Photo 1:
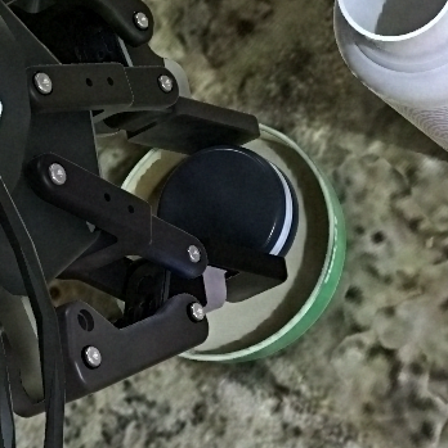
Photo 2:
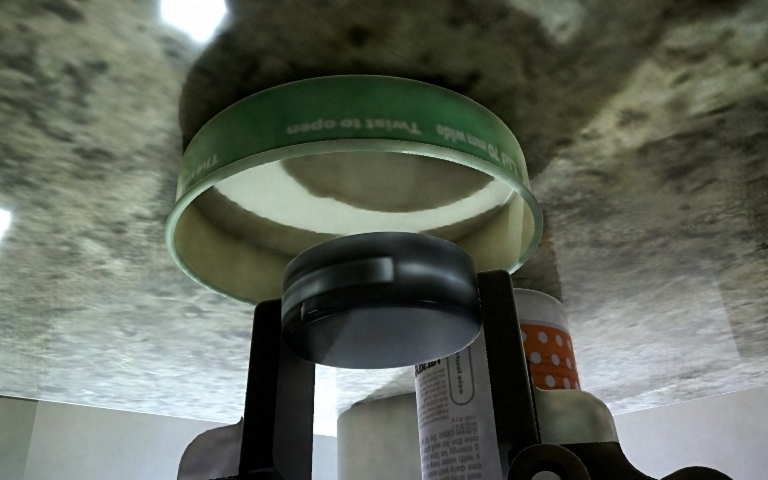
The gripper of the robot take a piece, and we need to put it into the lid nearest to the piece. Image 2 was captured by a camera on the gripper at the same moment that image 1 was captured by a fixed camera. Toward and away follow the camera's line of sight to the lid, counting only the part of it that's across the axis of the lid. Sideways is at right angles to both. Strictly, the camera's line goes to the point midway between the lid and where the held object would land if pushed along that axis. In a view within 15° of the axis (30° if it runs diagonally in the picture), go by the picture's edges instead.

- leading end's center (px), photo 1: (236, 220)
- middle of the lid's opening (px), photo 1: (215, 238)
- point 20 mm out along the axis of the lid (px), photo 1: (188, 223)
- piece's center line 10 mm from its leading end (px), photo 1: (222, 212)
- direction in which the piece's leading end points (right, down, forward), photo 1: [0.51, 0.23, 0.83]
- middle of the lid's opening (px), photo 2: (357, 253)
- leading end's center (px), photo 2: (378, 276)
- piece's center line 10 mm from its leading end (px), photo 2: (381, 321)
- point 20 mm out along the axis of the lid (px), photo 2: (360, 349)
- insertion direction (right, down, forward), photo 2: [-0.05, -0.89, 0.45]
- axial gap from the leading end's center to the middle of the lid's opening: 2.2 mm
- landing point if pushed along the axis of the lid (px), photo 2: (378, 267)
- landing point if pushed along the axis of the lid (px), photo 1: (238, 222)

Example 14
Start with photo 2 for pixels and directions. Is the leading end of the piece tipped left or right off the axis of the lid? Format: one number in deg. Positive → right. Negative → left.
-1

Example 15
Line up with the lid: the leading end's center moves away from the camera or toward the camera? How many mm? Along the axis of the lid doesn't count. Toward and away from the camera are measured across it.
toward, 7.4 mm

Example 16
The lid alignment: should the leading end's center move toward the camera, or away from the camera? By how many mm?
toward, 7.4 mm

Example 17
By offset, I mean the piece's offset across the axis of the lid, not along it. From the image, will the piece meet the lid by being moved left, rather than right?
Yes

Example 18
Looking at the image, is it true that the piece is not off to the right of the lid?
No

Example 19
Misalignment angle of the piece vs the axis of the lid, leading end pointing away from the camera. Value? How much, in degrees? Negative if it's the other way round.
+1

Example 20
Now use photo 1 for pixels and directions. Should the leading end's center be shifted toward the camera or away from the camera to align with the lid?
away

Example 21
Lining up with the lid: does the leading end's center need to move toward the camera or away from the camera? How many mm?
away, 4.1 mm
